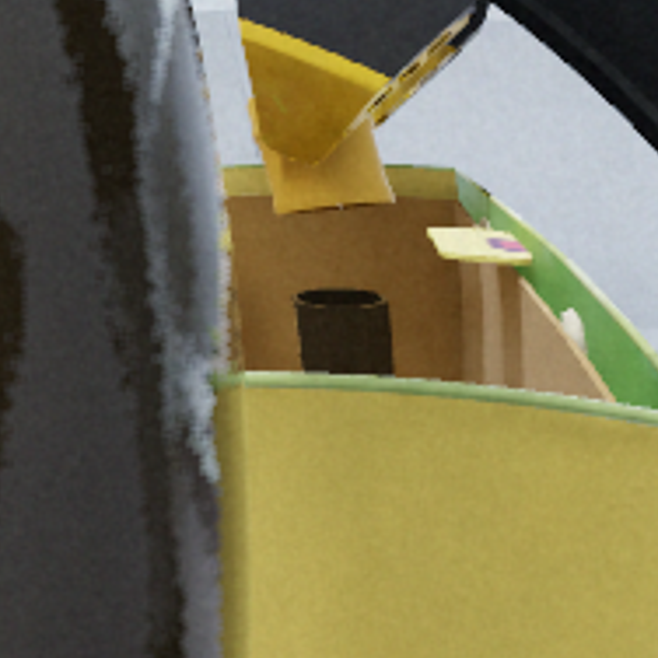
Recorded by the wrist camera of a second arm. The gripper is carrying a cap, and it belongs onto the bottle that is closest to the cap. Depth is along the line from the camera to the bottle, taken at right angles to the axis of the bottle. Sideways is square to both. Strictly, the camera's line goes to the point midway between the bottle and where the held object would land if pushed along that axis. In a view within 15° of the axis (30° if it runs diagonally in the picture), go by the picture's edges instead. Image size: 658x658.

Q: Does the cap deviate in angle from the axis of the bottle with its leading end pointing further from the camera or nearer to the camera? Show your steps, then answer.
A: If it were straight, the cap would be seen about 82° from end-on
It's seen about 92° from end-on
Its rear end leans 92 - 82 = 10° further from the camera, so its leading end points nearer to the camera
Final answer: nearer
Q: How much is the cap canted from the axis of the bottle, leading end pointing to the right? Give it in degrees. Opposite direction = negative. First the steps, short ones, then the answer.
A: Leading end at [335, 207]
10 mm back along its center line: [325, 173]
If it were straight, that would be at [329, 173]
The difference has a component of 3.9 px to the left
At about 3.64 px/mm, that's 3.9 / 3.64 = 1.1 mm
Its rear end leans asin(1.1 / 10) = 6° that way, so its leading end points to the right
Final answer: 6
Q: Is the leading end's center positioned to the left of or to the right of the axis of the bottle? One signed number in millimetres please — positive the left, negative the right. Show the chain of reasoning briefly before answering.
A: Leading end at [335, 207], bottle at [339, 297]
Gap along the axis ≈ 25.3 mm
Pushed straight on, it lands at [347, 294]
Its miss has a component of 8.1 px to the right
Scale that way ≈ 3.51 px/mm
Offset = 8.1 / 3.51 = 2.3 mm
Final answer: -2.3
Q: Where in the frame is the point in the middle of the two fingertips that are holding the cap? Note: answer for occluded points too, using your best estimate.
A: [290, 158]
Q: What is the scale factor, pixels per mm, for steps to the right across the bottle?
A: 3.5
